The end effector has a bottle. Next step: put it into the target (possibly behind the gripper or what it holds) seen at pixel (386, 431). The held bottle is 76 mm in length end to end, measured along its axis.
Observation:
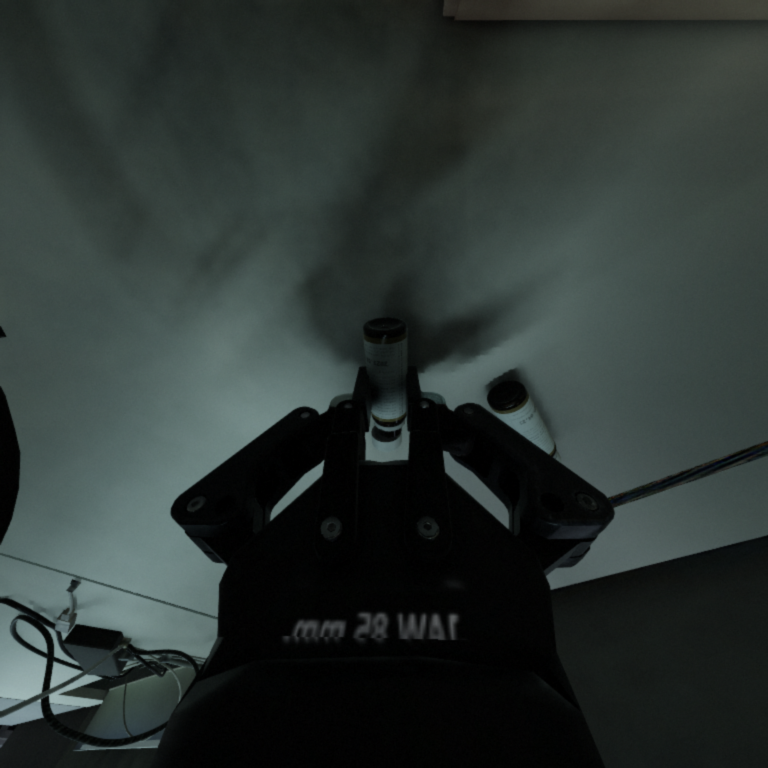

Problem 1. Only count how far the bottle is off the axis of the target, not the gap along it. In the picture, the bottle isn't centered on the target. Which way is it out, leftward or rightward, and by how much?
Rightward, 3 mm
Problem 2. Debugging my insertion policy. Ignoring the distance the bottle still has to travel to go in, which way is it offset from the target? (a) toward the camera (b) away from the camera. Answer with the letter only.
a
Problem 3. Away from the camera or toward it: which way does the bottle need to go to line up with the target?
away
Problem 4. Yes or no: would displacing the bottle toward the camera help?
No
